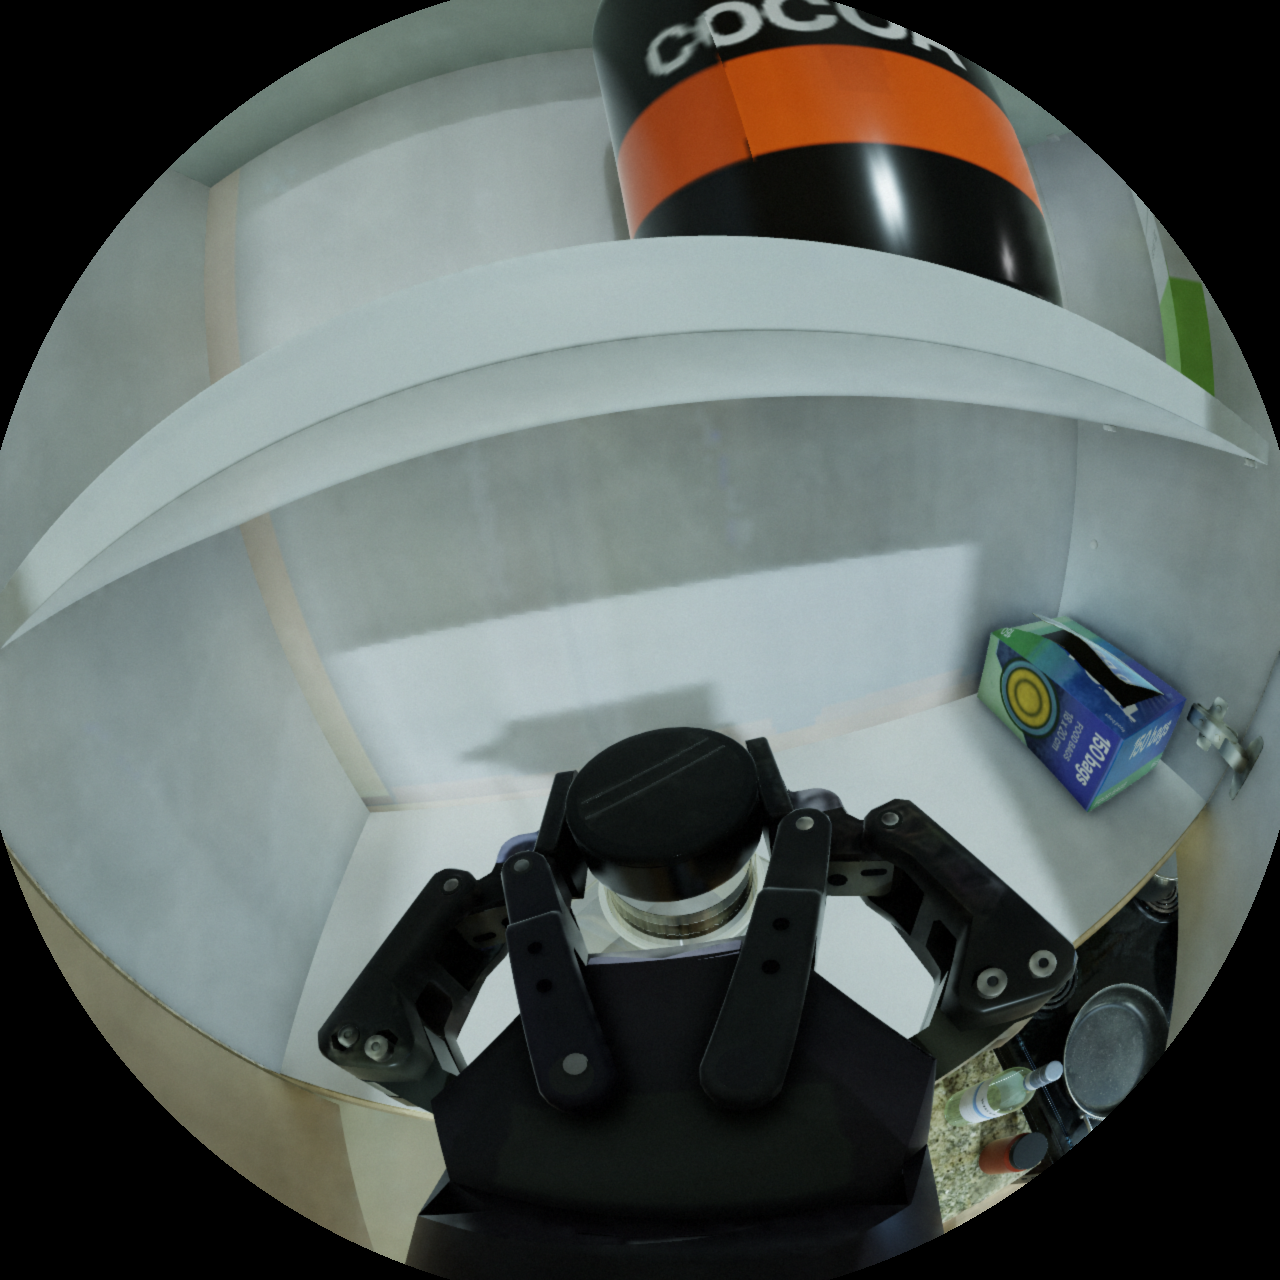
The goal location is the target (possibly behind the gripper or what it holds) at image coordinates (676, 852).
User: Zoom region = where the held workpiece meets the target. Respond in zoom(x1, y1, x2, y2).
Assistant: zoom(510, 630, 830, 950)
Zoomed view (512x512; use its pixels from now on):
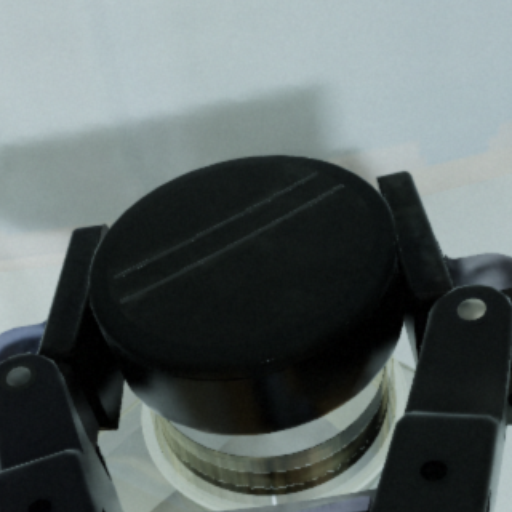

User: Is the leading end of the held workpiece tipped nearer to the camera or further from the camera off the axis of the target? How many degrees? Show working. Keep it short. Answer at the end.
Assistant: Leading end at (258, 318)
10 mm back along its center line: (248, 281)
If it were straight, that would be at (252, 283)
The difference has a component of 2.2 px further from the camera
At about 3.99 px/mm, that's 2.2 / 3.99 = 0.6 mm
Its upper end leans asin(0.6 / 10) = 3° that way, so its leading end points nearer to the camera
So: 3° nearer

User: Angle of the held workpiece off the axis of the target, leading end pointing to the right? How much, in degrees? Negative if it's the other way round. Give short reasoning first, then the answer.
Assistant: Leading end at (258, 318)
10 mm back along its center line: (248, 281)
If it were straight, that would be at (252, 283)
The difference has a component of 4.1 px to the left
At about 5.6 px/mm, that's 4.1 / 5.6 = 0.7 mm
Its upper end leans asin(0.7 / 10) = 4° that way, so its leading end points to the right
So: 4

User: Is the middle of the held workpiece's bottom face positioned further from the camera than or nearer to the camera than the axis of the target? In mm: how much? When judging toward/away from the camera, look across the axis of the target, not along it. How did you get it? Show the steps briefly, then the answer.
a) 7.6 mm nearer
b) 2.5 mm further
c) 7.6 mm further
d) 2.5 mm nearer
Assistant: Leading end at (258, 318), target at (266, 356)
Gap along the axis ≈ 9.2 mm
Pushed straight on, it lands at (262, 347)
Its miss has a component of 9.8 px further from the camera
Scale that way ≈ 3.93 px/mm
Offset = 9.8 / 3.93 = 2.5 mm
So: b

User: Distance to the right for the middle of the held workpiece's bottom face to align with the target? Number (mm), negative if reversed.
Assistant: 0.4
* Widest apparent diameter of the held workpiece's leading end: 292 px
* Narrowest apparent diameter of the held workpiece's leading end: 207 px
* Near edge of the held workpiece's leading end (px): (276, 434)
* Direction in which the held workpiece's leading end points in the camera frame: [0.22, 0.90, 0.38]
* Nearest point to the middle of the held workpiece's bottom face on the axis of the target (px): (261, 327)
